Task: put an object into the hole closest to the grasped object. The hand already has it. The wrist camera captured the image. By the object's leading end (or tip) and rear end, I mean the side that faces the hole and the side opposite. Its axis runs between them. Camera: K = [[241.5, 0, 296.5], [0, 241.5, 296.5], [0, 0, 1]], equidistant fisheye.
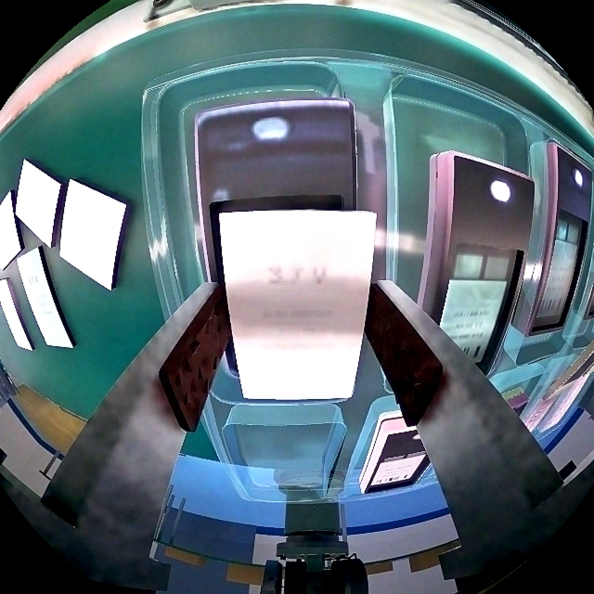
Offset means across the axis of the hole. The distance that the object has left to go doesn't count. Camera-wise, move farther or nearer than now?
Nearer
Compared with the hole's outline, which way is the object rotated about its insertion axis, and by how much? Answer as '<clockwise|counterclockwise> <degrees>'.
clockwise 2
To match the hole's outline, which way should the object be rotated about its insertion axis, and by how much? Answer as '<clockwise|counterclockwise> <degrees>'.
counterclockwise 2
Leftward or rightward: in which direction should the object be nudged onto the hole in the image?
Leftward
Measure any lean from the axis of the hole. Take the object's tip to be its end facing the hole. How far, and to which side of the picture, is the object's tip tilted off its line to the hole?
2° to the left
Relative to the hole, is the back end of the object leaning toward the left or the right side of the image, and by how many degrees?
Toward the right side, 2 degrees
